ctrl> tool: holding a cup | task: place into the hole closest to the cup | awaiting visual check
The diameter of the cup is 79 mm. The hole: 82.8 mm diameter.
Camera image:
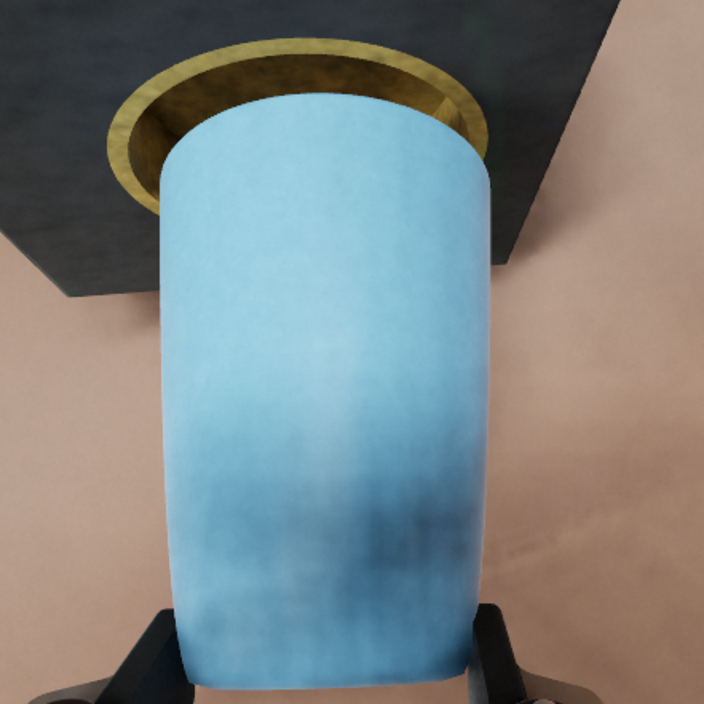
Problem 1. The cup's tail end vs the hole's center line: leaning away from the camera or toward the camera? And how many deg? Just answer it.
Toward, 5 deg
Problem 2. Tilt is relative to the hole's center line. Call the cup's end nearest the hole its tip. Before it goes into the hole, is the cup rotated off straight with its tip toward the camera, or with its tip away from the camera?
It's rotated with its tip away from the camera.
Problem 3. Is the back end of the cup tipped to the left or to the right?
left
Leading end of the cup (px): [327, 201]
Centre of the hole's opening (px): [303, 164]
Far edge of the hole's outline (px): [310, 237]
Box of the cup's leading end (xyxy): [160, 90, 489, 275]
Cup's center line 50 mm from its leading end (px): [328, 394]
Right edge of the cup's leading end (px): [487, 200]
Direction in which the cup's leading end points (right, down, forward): [-0.03, -0.93, 0.36]
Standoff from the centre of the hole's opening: 10.6 mm
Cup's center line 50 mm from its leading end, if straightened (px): [343, 398]
